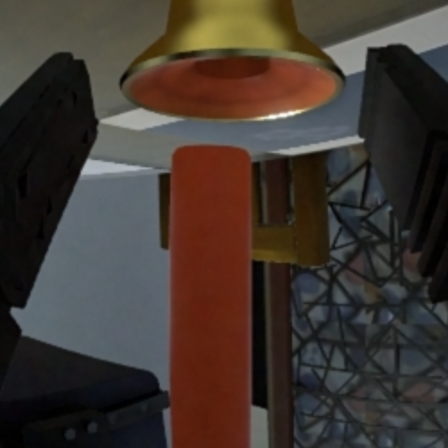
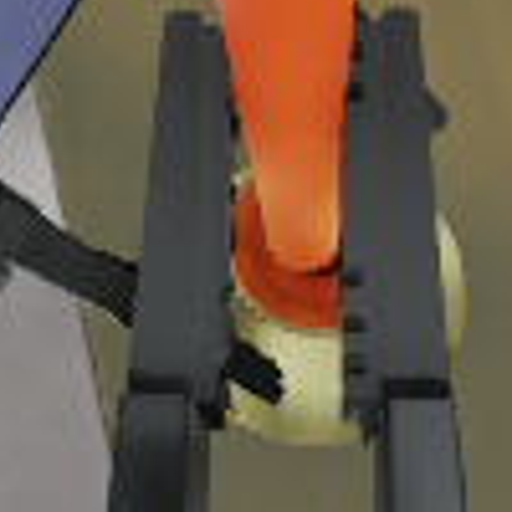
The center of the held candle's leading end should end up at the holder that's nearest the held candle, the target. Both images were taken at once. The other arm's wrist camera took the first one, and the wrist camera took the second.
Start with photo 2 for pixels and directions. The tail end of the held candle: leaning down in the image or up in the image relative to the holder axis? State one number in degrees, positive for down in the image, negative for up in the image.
1
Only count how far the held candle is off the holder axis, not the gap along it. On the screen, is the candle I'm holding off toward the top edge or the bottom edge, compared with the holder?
bottom
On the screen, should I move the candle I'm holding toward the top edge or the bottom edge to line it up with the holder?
top
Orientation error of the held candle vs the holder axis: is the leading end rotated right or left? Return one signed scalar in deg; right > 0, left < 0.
1
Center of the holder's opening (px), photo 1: (232, 96)
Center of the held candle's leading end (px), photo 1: (211, 151)
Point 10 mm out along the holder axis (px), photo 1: (234, 160)
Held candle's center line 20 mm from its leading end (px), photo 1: (210, 287)
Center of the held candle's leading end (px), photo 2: (303, 237)
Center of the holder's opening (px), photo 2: (320, 236)
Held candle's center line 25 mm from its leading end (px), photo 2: (301, 207)
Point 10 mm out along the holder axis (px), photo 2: (322, 224)
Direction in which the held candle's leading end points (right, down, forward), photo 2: [0.07, 0.14, 0.99]
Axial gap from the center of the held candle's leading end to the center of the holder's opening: 8.7 mm
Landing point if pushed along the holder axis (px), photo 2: (302, 247)
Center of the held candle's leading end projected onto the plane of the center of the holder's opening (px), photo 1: (211, 93)
